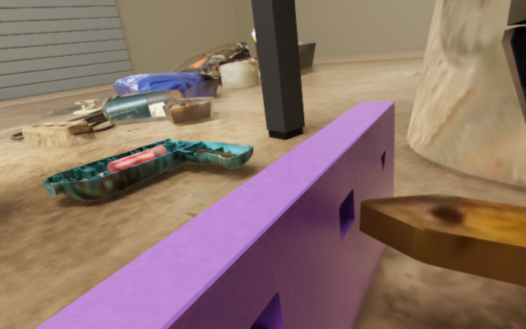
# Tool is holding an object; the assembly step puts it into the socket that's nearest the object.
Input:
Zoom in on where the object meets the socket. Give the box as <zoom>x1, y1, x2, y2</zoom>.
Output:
<zoom>276, 79, 526, 329</zoom>
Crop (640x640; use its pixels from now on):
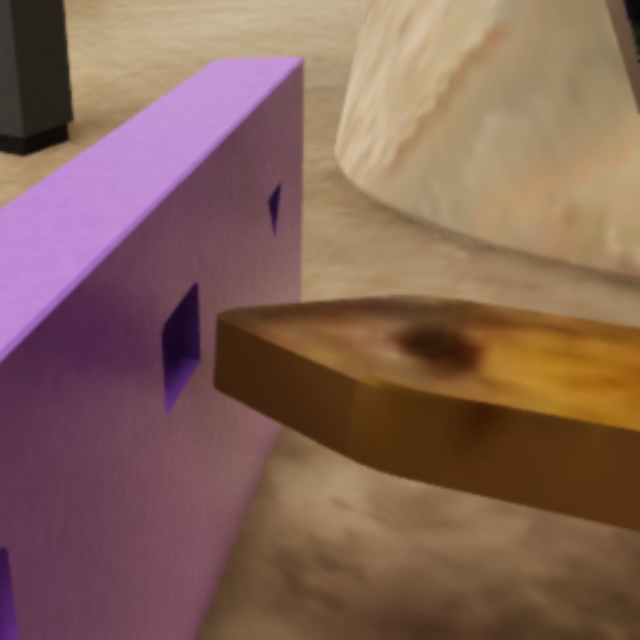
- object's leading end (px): [214, 348]
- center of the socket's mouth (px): [182, 345]
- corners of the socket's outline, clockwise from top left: [197, 278], [200, 360], [165, 417], [161, 328]
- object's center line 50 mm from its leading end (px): [597, 415]
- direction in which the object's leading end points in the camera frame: [-0.89, -0.11, 0.45]
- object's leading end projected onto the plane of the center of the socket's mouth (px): [187, 343]

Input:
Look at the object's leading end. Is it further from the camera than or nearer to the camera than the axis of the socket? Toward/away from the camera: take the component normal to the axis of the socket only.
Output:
further

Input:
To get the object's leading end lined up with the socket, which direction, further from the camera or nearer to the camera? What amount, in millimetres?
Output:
nearer, 2.6 mm

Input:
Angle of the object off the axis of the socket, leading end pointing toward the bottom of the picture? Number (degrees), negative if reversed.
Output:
-1

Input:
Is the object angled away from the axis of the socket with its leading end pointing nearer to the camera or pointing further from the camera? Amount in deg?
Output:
nearer, 5°

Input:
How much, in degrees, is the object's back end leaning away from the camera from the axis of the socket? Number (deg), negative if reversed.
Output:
5
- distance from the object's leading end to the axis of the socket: 2.6 mm
